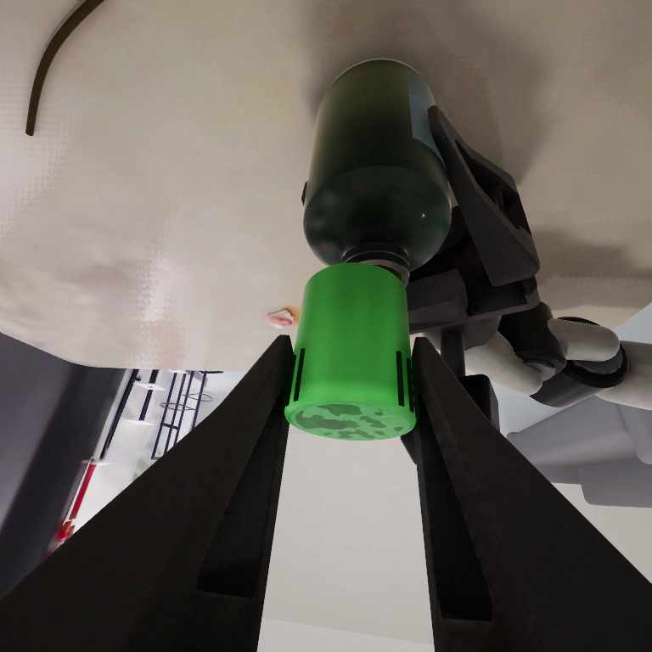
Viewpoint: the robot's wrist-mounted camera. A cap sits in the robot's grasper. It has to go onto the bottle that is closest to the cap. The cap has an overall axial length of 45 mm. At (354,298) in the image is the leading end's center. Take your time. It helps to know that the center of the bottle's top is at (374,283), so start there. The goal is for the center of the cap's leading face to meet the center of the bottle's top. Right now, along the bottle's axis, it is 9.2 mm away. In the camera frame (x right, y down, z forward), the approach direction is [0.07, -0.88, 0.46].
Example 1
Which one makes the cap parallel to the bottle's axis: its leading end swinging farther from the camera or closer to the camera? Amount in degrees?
closer, 7°

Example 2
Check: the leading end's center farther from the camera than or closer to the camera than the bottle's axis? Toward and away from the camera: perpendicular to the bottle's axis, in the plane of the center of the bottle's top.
closer

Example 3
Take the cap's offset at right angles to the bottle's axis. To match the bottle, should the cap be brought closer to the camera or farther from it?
Farther

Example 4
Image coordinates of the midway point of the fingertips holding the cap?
(351,348)

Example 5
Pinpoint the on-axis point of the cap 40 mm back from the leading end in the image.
(349,406)

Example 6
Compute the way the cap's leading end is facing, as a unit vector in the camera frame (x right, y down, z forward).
[0.08, -0.82, 0.56]

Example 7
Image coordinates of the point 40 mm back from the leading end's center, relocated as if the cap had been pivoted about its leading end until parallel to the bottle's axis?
(350,410)

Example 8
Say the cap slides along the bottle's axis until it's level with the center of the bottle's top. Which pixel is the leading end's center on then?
(354,278)
